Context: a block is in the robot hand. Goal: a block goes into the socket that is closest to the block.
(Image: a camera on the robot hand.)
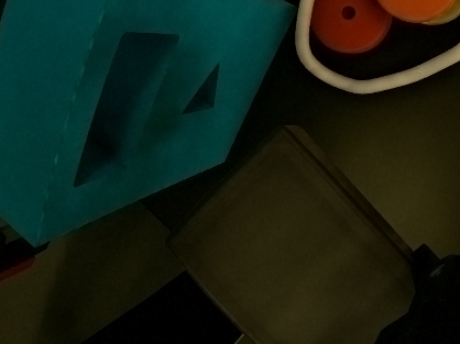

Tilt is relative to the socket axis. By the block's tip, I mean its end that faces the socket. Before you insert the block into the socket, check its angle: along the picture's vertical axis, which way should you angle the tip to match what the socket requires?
Down
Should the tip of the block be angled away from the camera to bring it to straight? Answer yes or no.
yes
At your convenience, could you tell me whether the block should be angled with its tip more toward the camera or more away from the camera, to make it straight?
Away
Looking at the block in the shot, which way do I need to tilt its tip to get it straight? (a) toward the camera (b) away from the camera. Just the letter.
b
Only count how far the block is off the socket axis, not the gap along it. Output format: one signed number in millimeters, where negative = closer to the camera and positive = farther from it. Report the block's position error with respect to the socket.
7.3
